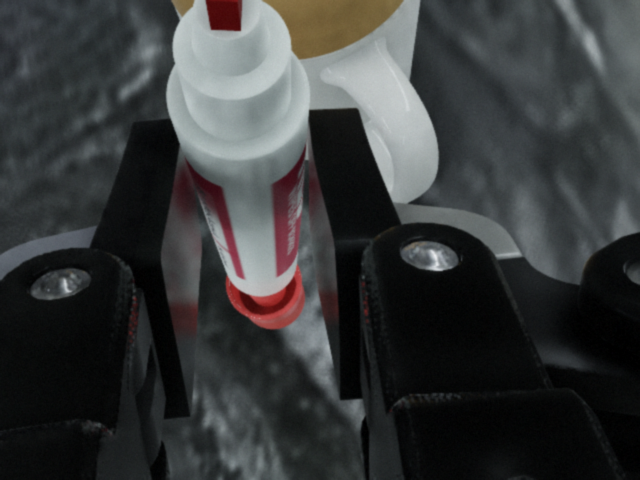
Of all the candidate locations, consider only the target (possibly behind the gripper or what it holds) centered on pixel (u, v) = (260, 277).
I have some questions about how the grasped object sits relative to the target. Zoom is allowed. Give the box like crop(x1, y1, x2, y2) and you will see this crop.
crop(190, 200, 300, 310)
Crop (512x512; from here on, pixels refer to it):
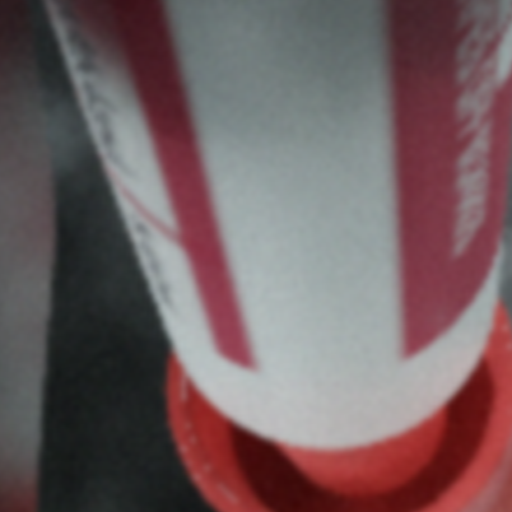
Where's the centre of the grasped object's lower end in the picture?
(330, 287)
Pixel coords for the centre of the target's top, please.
(330, 361)
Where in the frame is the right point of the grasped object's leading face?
(497, 289)
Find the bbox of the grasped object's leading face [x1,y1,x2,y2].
[164, 128, 495, 451]
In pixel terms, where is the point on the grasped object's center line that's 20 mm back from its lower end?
(317, 192)
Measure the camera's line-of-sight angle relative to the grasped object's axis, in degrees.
13°
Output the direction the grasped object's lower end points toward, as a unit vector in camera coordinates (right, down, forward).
[-0.05, 0.24, 0.97]
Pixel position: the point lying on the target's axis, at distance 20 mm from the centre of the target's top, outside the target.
(272, 270)
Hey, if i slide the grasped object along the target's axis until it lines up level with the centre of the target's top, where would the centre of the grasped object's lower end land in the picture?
(335, 295)
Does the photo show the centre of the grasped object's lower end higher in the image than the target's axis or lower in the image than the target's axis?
higher
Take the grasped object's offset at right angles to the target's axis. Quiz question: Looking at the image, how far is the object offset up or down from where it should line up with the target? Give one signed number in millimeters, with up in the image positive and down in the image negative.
+3.4 mm
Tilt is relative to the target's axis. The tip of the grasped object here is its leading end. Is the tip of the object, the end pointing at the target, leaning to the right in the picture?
No
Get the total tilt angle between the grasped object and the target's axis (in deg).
6°
